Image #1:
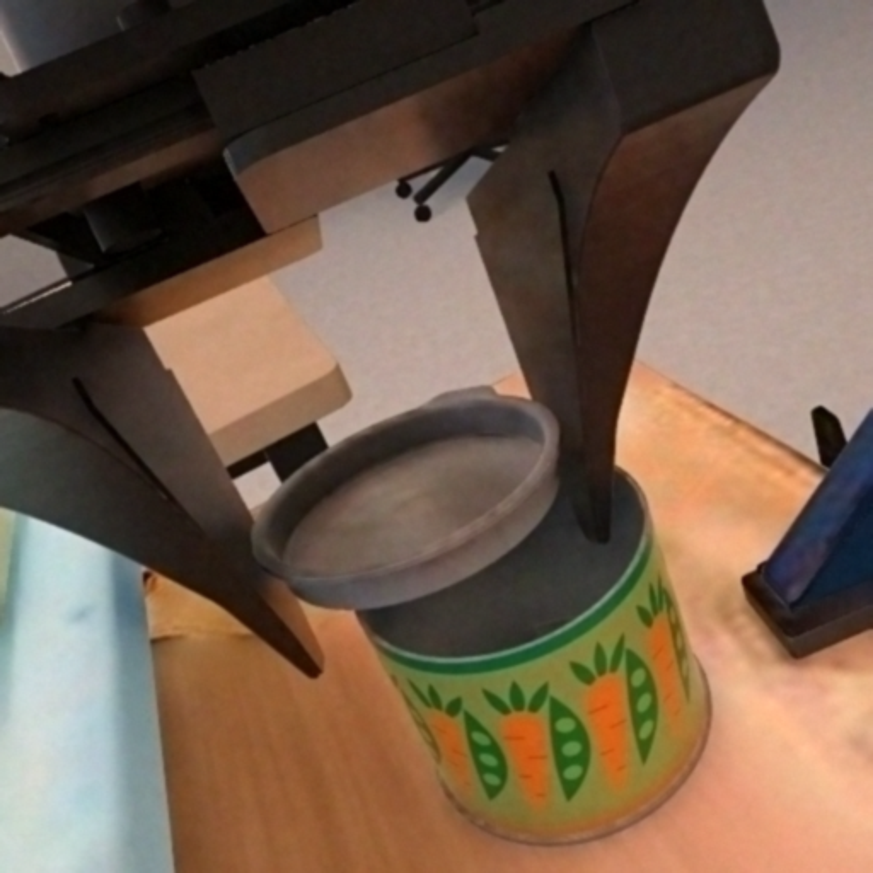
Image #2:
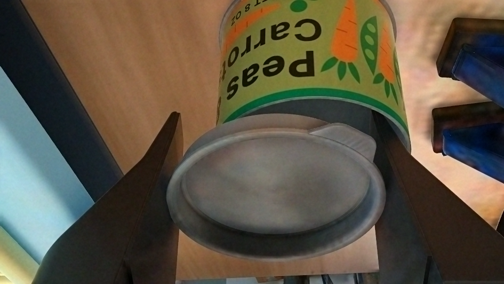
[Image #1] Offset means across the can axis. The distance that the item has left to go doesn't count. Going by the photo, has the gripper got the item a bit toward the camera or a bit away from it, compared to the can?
A bit away from the camera, 4.3 mm.
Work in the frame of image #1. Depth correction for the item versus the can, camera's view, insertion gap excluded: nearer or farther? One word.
nearer
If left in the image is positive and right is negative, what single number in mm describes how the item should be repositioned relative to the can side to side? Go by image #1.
-11.8 mm
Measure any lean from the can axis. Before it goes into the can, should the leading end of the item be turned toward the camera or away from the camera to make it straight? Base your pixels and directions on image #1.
away
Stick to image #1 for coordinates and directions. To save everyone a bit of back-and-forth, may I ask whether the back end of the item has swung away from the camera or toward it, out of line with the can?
Away
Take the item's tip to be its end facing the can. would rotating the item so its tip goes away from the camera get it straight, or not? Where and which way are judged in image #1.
yes
